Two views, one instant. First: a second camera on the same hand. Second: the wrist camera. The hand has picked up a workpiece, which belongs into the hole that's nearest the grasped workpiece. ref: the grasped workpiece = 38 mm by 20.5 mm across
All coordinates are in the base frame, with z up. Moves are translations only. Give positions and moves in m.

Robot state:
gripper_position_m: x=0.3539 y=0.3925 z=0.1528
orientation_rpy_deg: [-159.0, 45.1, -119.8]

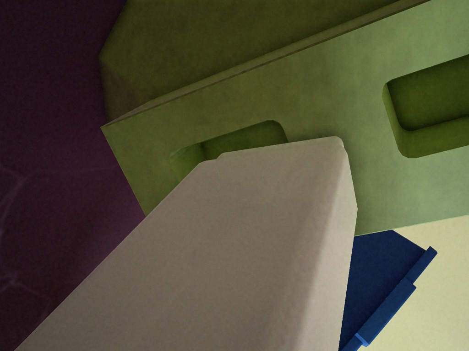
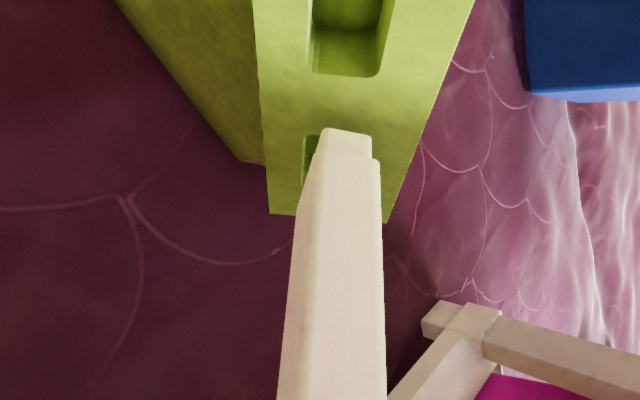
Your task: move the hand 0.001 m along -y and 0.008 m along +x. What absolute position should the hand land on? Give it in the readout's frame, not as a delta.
x=0.3619 y=0.3915 z=0.1528
